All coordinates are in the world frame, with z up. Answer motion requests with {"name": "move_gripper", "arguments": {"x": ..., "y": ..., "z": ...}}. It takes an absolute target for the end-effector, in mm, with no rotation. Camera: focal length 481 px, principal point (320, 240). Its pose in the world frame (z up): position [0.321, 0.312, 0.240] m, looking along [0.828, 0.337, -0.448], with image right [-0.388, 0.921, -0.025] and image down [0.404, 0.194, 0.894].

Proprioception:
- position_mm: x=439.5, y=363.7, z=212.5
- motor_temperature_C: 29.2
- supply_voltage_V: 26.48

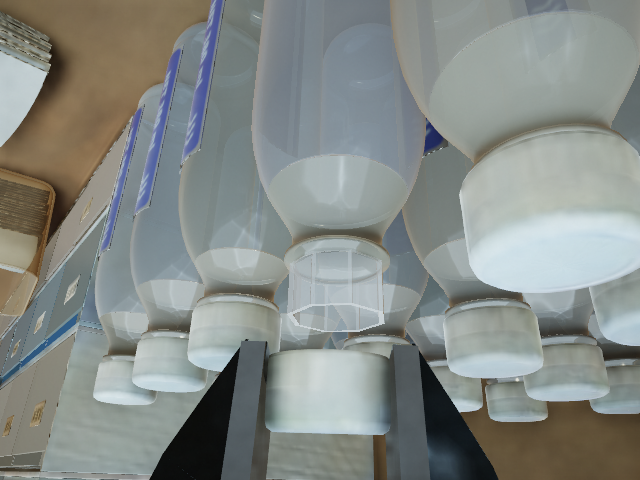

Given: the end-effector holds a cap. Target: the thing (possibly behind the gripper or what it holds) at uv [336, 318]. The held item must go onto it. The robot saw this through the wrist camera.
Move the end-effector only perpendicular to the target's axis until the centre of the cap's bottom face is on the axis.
{"name": "move_gripper", "arguments": {"x": 436.3, "y": 364.4, "z": 212.5}}
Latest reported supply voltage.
26.48 V
